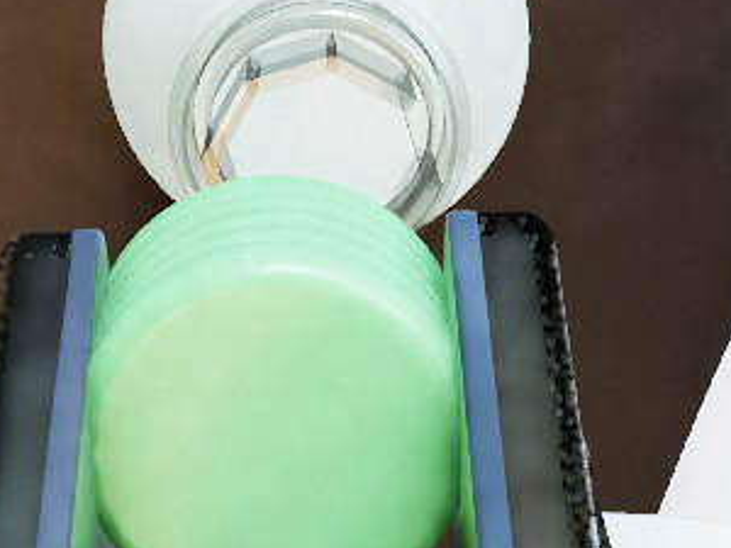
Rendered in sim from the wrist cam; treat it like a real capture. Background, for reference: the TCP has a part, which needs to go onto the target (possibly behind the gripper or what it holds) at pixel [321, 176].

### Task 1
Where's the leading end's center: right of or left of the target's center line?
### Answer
left
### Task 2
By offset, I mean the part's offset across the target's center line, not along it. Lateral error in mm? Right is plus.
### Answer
-3.3 mm
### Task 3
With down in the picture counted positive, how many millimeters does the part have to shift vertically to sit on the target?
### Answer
-4.3 mm
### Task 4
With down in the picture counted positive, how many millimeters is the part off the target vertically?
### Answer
4.3 mm
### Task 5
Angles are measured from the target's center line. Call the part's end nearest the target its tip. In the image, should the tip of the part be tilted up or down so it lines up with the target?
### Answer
down
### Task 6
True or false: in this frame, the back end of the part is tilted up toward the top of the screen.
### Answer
False
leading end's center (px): [277, 342]
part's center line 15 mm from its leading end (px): [274, 433]
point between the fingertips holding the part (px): [278, 328]
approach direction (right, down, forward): [-0.01, -0.24, 0.97]
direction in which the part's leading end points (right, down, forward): [-0.01, -0.33, 0.94]
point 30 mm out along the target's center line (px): [324, 268]
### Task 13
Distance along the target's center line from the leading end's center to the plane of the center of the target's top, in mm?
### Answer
Can't tell exactly when looking along the axis: about 19 to 38 mm. A side view would settle it.
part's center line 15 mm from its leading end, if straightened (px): [274, 411]
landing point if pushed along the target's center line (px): [281, 226]
